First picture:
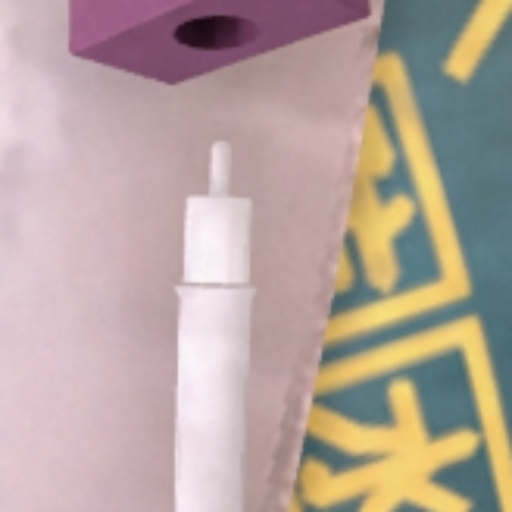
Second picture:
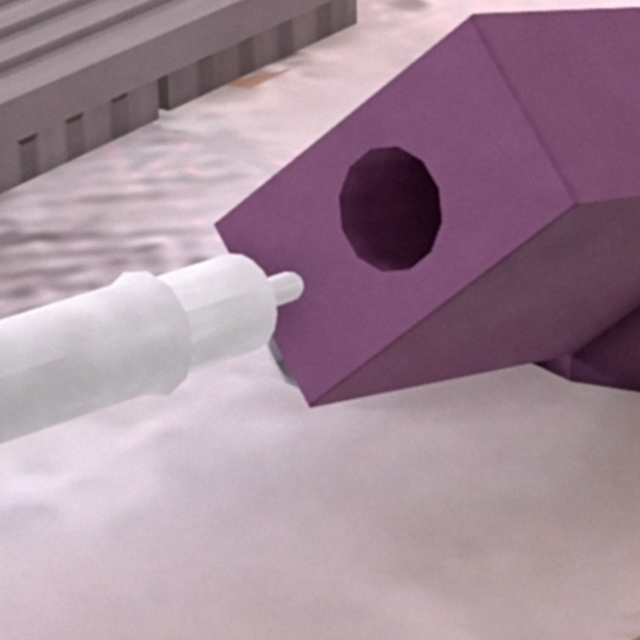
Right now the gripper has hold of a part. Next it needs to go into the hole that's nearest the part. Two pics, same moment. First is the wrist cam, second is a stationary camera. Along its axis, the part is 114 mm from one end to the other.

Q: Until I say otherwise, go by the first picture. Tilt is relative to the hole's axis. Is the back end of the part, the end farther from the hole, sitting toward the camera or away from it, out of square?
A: Away from it
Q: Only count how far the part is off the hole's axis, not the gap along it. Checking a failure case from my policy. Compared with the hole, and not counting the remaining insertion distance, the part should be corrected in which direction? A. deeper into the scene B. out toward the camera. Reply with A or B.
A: B
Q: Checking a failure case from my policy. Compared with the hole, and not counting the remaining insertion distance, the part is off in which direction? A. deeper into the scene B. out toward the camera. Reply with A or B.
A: A
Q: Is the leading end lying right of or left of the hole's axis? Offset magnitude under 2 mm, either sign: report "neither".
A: neither
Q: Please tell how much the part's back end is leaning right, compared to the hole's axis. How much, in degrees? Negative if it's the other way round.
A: -4
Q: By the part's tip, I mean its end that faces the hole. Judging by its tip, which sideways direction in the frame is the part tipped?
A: Right
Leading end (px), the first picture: (221, 141)
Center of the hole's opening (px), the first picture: (216, 33)
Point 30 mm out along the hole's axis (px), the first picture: (224, 240)
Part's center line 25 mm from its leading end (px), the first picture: (215, 313)
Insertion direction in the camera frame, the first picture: [-0.04, -0.98, 0.17]
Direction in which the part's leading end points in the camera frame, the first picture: [0.03, -1.00, 0.02]
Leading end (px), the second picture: (298, 283)
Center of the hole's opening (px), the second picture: (389, 209)
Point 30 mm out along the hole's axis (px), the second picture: (204, 232)
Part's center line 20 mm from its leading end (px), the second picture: (154, 330)
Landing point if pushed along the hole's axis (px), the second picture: (383, 270)
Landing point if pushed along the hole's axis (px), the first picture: (217, 49)
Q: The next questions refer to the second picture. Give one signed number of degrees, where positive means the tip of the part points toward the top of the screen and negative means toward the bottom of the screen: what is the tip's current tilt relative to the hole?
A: 7
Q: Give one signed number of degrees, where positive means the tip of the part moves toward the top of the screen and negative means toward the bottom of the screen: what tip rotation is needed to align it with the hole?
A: -7
